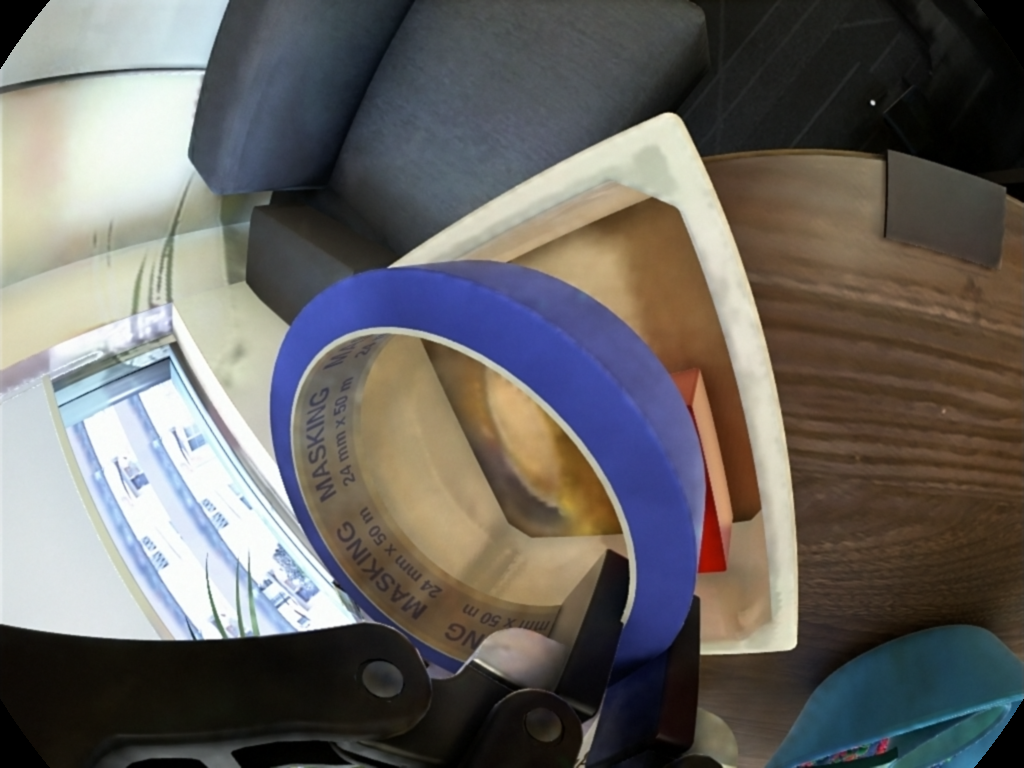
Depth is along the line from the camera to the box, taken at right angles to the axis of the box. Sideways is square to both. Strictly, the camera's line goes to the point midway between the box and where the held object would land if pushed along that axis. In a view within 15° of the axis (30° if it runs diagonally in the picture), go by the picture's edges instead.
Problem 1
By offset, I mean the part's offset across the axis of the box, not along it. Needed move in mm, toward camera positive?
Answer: -7.4 mm

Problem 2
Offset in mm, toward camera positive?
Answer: 7.4 mm

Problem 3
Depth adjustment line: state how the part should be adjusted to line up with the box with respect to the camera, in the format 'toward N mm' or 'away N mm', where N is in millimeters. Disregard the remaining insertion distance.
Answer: away 7.4 mm

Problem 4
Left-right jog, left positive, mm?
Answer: -7.7 mm

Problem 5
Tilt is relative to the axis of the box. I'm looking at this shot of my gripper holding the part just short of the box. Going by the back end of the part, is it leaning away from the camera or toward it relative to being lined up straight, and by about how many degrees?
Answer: Toward the camera, 6°

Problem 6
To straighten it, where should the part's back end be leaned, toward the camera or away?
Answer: It should be leaned away from the camera.

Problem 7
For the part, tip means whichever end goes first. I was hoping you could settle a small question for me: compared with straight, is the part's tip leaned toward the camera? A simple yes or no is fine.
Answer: No
